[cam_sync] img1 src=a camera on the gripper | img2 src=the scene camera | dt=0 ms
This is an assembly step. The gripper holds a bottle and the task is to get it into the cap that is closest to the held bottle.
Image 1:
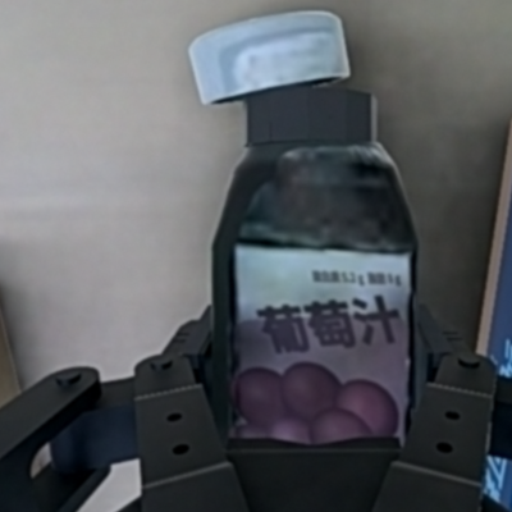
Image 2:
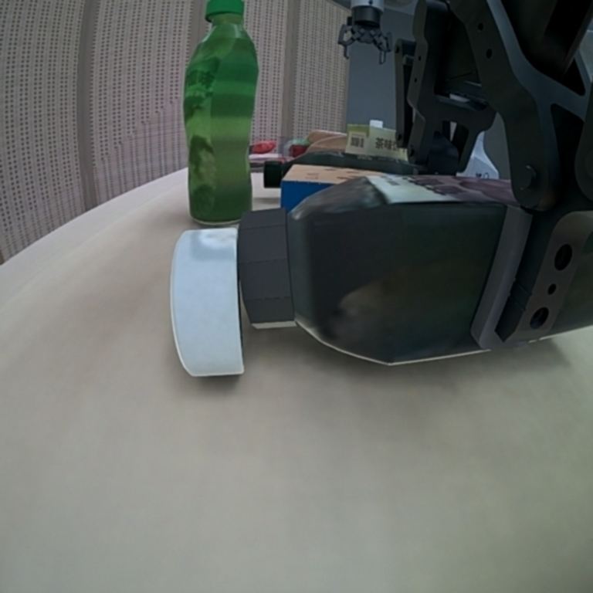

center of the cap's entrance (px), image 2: (238, 300)
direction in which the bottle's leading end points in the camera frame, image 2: [-0.99, 0.08, 0.05]
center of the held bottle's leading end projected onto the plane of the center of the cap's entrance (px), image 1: (306, 83)
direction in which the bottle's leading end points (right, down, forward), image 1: [-0.01, -0.99, -0.12]
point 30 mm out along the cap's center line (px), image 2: (336, 295)
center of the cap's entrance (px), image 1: (276, 90)
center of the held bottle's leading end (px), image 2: (252, 269)
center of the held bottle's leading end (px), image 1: (309, 99)
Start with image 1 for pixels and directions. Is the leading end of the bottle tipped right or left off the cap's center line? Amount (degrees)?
right, 10°
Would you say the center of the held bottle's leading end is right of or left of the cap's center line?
right
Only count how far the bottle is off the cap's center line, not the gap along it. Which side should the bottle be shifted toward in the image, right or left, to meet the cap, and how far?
Left, 8.7 mm
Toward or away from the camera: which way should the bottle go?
Away from the camera
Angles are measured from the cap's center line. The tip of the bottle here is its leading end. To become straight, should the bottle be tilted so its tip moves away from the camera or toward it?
It should be tilted so its tip moves toward the camera.
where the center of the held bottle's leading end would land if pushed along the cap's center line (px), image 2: (237, 270)
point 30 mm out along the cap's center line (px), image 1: (297, 191)
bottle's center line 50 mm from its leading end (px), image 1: (311, 276)
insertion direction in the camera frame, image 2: [-0.98, 0.05, -0.17]
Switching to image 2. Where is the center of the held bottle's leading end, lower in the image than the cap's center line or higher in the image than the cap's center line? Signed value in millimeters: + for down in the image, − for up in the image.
-9.4
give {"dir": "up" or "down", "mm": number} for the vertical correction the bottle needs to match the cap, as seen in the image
{"dir": "down", "mm": 9.4}
